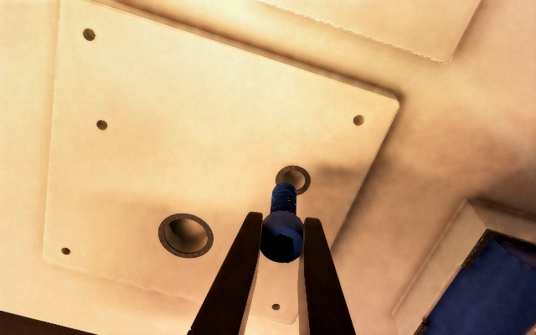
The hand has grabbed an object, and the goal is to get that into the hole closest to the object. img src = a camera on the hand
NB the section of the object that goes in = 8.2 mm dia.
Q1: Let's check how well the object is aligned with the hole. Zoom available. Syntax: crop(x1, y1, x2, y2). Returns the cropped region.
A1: crop(200, 110, 340, 250)
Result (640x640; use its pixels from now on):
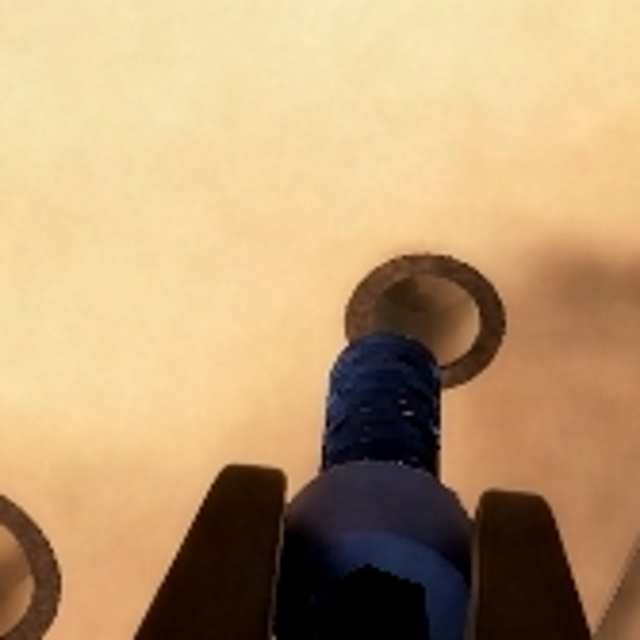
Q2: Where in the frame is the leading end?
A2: (385, 379)
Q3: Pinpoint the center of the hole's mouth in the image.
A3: (424, 324)
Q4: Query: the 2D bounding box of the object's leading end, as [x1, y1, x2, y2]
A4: [330, 332, 440, 426]
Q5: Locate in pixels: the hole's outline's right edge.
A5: (481, 325)
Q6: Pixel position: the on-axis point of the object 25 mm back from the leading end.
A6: (375, 592)
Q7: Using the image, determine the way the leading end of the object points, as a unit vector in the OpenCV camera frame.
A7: [0.06, -0.47, 0.88]
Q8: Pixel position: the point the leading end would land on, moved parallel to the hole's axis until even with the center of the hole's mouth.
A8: (387, 301)
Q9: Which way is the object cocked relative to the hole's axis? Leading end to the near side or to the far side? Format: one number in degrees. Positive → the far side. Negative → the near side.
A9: 0
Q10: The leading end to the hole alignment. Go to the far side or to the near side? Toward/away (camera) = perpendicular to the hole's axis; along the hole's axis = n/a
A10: far side
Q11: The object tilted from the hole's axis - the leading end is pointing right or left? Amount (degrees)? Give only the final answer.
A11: right, 1°
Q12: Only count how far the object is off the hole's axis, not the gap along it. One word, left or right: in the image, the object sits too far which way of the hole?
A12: left
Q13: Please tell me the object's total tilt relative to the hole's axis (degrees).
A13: 1°
